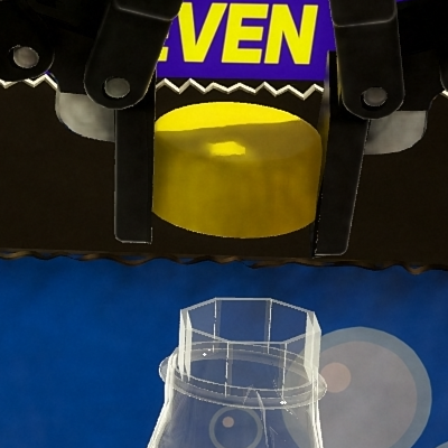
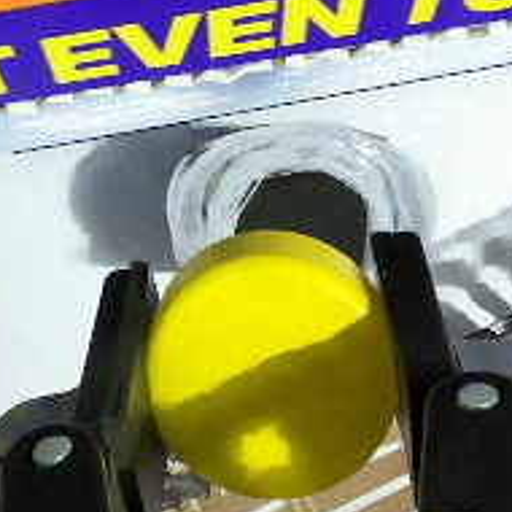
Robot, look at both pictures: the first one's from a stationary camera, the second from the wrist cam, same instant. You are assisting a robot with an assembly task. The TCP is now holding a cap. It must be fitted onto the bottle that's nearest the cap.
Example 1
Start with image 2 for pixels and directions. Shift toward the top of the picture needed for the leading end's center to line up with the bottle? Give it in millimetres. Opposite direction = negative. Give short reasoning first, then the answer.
Leading end at (273, 346), bottle at (304, 245)
Gap along the axis ≈ 29.0 mm
Pushed straight on, it lands at (279, 317)
Its miss has a component of 71.8 px toward the bottom of the picture
Scale that way ≈ 5.71 px/mm
Offset = 71.8 / 5.71 = 12.6 mm
=> 12.6
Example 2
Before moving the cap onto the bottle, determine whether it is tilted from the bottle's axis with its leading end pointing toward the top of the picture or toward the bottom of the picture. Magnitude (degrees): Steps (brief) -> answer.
Leading end at (273, 346)
10 mm back along its center line: (271, 368)
If it were straight, that would be at (270, 359)
The difference has a component of 9.0 px toward the bottom of the picture
At about 7.09 px/mm, that's 9.0 / 7.09 = 1.3 mm
Its rear end leans asin(1.3 / 10) = 7° that way, so its leading end points toward the top of the picture
=> 7° up
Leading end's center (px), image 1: (232, 203)
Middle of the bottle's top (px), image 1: (250, 319)
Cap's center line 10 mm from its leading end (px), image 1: (235, 157)
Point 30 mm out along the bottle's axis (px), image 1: (259, 182)
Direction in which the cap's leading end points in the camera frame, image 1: [-0.03, 0.88, 0.48]
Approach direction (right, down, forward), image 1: [-0.04, 0.93, 0.36]
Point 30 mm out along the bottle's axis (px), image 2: (302, 263)
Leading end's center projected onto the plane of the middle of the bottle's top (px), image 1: (224, 338)
